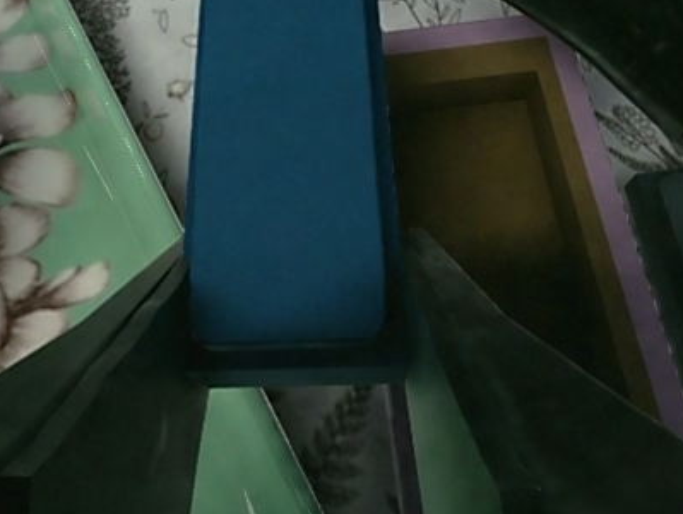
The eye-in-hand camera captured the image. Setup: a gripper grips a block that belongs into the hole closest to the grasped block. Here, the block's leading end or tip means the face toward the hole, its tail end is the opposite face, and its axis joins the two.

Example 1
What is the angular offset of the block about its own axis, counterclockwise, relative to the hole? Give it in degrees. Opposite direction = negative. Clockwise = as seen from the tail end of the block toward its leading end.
-4

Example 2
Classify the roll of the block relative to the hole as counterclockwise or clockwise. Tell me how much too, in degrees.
4° clockwise

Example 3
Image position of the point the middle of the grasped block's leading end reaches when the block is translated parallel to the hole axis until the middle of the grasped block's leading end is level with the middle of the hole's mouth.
(308, 220)

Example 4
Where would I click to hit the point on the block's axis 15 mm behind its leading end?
(291, 159)

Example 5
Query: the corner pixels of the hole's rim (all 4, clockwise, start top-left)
(380, 88), (536, 70), (632, 407), (434, 426)

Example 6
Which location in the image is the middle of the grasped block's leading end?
(300, 192)

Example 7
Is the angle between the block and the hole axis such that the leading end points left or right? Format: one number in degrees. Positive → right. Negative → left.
1

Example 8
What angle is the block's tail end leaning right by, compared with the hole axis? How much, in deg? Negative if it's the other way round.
-1

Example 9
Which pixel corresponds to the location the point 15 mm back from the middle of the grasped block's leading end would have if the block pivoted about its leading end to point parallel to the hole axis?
(292, 161)

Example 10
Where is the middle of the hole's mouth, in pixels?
(491, 228)

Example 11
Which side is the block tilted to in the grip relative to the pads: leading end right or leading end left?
Right

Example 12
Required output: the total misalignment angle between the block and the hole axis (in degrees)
2
